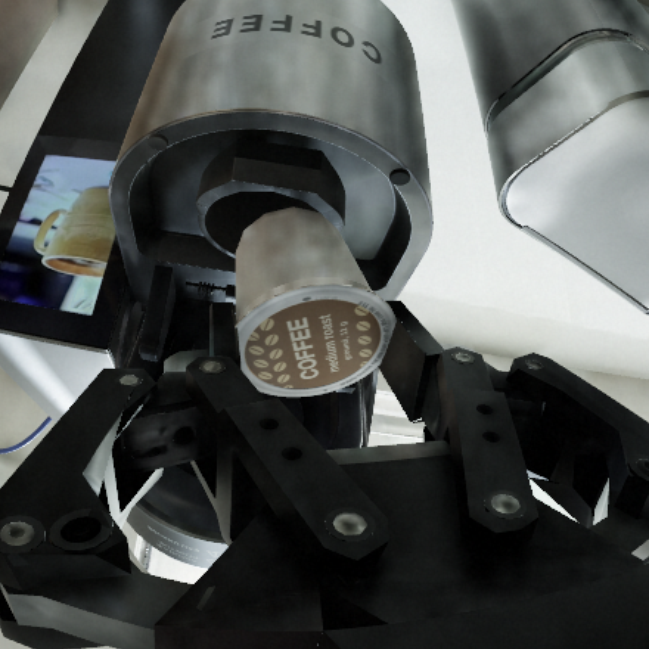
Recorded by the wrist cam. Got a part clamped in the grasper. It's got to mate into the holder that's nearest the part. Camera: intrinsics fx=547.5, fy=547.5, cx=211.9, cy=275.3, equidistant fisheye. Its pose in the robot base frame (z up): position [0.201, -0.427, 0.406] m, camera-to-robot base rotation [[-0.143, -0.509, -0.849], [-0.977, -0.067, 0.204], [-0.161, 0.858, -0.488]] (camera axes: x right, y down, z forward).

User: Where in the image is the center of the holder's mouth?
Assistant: (267, 229)
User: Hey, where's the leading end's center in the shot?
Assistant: (288, 248)
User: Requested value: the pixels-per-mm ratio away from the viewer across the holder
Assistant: 1.6
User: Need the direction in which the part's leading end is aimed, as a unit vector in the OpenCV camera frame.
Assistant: [-0.07, -0.69, 0.72]
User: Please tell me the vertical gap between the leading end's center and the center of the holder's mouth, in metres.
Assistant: 0.0092 m
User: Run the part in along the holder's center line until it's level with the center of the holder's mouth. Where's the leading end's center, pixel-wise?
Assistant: (290, 227)
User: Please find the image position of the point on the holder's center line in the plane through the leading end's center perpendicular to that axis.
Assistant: (264, 251)
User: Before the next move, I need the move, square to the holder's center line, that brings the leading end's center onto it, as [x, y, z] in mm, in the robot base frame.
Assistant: [-2.6, 8.5, 0.0]
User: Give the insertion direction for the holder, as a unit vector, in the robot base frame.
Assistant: [0.00, 0.00, -1.00]
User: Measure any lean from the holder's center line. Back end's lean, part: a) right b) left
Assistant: a
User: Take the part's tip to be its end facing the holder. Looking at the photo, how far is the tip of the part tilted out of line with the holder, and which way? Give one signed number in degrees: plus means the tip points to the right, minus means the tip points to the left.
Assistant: -14°
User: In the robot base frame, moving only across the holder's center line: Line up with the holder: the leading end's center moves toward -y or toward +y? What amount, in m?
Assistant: +y, 0.0085 m
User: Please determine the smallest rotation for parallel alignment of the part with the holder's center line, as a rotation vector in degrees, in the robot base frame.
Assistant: [-16, -14, 0]
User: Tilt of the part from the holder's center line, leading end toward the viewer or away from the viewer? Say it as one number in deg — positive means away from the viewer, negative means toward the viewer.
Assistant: 16
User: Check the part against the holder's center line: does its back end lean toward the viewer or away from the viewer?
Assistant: Toward
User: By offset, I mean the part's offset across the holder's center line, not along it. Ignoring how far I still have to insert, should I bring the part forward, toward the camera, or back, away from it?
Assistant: I should bring it back.
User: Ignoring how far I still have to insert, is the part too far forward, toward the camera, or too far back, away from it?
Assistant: It's too far forward.
